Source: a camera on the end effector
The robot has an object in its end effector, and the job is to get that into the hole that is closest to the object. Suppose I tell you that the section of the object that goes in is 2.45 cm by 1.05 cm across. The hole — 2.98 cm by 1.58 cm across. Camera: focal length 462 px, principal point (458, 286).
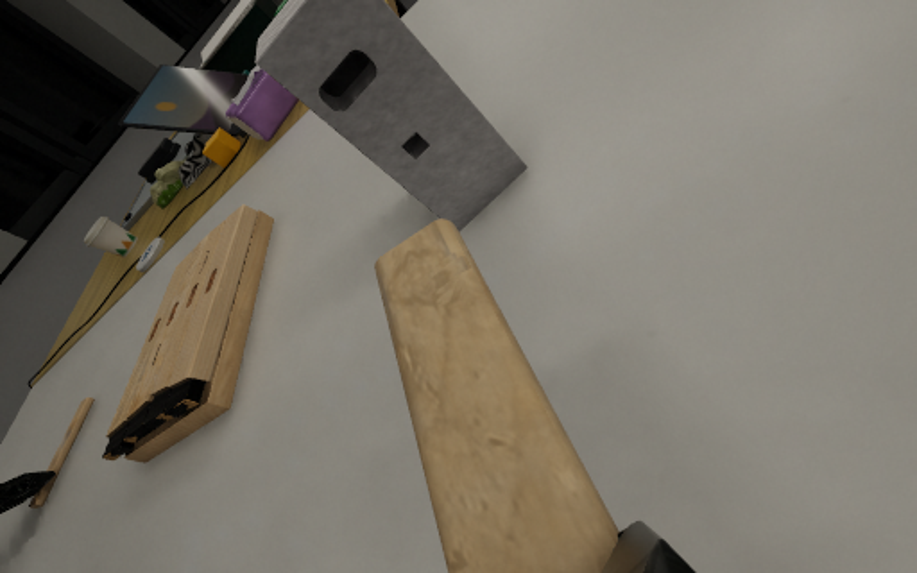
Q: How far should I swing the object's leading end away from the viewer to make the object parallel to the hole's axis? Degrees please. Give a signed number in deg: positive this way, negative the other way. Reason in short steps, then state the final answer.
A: If it were straight, the object would be seen about 37° from end-on
It's seen about 35° from end-on
Its tail end leans 37 - 35 = 2° toward the viewer, so its leading end points away from the viewer
Answer: -2
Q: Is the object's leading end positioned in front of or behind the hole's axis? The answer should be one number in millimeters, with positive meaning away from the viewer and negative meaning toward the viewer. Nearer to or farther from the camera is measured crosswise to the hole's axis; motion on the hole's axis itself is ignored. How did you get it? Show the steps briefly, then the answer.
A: Leading end at (416, 250), hole at (348, 82)
Gap along the axis ≈ 134.2 mm
Pushed straight in, it lands at (353, 95)
Its miss has a component of 14.9 px away from the viewer
Scale that way ≈ 2.23 px/mm
Offset = 14.9 / 2.23 = 6.7 mm
Answer: 6.7
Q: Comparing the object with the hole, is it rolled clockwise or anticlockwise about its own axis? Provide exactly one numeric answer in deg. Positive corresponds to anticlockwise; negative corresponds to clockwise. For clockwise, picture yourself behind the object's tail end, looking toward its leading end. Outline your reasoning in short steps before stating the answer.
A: Across its leading end, its midline runs from (379, 274) to (454, 225)
Matched to the hole, that would run from (385, 279) to (449, 219)
So it's rolled about 12° clockwise
Answer: -12
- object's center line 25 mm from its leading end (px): (439, 309)
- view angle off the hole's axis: 16°
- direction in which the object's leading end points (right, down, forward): [-0.27, -0.60, 0.75]
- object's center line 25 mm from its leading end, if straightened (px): (441, 310)
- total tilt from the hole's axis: 1°
